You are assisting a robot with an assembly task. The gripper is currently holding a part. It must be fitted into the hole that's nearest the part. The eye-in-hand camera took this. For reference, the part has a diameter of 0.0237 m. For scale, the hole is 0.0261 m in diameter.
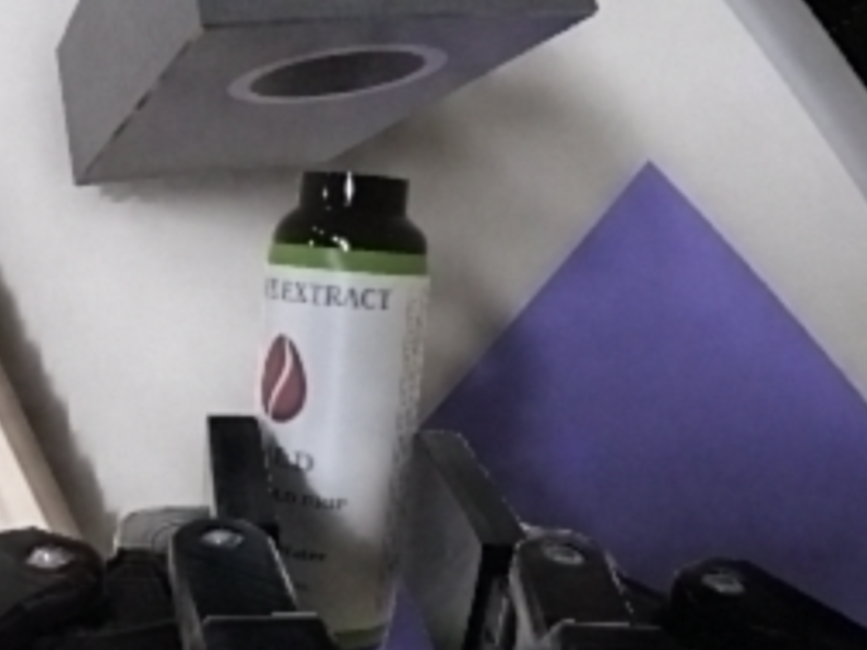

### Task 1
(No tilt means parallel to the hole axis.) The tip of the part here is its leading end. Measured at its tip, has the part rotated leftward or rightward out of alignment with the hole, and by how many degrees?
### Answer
Rightward, 13°
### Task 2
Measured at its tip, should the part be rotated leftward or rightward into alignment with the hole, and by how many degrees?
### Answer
Leftward, 13°
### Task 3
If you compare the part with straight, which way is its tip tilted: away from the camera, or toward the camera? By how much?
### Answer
Toward the camera, 5 degrees
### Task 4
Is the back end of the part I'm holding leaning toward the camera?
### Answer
No.
